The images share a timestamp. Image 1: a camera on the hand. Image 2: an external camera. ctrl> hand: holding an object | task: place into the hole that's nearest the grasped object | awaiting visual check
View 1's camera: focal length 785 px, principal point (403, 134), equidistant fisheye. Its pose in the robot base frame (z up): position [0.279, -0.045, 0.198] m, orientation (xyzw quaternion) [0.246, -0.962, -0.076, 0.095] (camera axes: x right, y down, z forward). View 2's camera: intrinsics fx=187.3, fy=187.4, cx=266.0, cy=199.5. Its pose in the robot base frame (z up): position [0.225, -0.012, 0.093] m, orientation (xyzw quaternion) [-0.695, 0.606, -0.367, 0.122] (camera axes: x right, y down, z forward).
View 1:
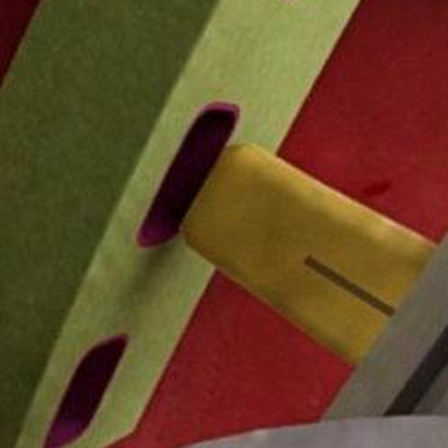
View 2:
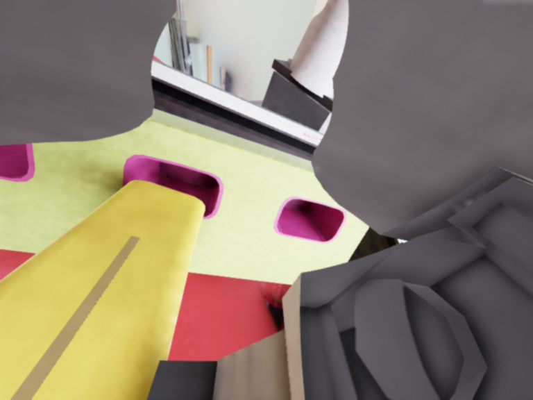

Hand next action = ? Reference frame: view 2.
Tilt the object's tail end 6° right and 10° up in the image, pivoting on its leading end. Twist it 6° counterclockwise, as seen from its tail end. Move the object 2.4 mm up in the image. Then slide it straight in.

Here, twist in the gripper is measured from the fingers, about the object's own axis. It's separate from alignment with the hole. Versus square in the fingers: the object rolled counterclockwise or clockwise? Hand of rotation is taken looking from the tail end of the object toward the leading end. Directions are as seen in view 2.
Clockwise

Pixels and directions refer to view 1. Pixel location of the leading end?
(207, 186)

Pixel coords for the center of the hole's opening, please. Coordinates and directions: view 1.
(188, 175)

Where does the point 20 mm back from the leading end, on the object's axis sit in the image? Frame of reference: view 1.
(282, 235)

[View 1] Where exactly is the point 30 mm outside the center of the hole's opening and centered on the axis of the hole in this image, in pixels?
(297, 249)

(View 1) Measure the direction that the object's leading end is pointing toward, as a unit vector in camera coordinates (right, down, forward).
[-0.85, -0.53, 0.02]

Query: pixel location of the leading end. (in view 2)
(170, 199)

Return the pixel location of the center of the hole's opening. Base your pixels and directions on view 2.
(175, 189)

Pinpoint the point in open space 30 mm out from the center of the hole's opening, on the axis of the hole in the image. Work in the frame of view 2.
(143, 231)

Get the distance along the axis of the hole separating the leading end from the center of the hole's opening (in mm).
4.0

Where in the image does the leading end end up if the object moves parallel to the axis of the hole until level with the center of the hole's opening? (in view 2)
(173, 195)

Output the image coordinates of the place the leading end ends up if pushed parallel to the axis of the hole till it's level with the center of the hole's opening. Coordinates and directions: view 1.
(193, 176)

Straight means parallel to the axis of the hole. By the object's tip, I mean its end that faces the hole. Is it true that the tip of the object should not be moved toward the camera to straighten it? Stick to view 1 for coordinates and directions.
Yes

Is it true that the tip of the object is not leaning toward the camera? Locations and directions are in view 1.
No
